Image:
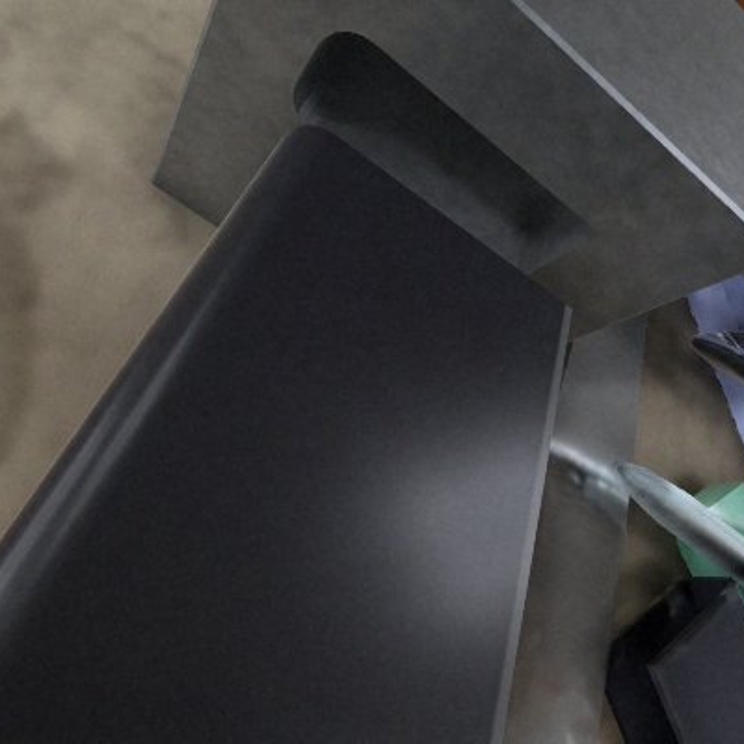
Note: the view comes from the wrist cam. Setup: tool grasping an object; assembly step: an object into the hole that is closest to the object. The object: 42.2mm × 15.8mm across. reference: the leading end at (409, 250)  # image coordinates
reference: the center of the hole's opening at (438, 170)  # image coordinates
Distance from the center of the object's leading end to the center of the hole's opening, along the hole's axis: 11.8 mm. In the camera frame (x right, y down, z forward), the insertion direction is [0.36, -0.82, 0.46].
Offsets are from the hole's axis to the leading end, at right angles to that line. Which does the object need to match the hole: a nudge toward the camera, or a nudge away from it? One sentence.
It needs a nudge toward the camera.
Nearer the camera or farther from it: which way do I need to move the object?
Nearer the camera.
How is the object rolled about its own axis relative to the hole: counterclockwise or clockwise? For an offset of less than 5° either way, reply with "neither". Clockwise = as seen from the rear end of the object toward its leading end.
neither
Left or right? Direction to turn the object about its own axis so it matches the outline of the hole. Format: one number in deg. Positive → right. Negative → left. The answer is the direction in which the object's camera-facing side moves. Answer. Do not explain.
3
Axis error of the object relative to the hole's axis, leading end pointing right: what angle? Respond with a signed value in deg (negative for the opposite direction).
-1
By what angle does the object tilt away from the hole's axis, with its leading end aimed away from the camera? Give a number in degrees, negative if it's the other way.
7
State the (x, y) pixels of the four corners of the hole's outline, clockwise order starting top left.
(337, 11), (600, 233), (511, 283), (281, 108)
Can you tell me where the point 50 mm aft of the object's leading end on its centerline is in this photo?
(253, 632)
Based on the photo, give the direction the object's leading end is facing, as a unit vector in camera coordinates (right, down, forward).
[0.32, -0.77, 0.56]
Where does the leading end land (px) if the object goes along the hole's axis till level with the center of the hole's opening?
(435, 190)
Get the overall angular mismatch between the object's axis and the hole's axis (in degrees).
7°
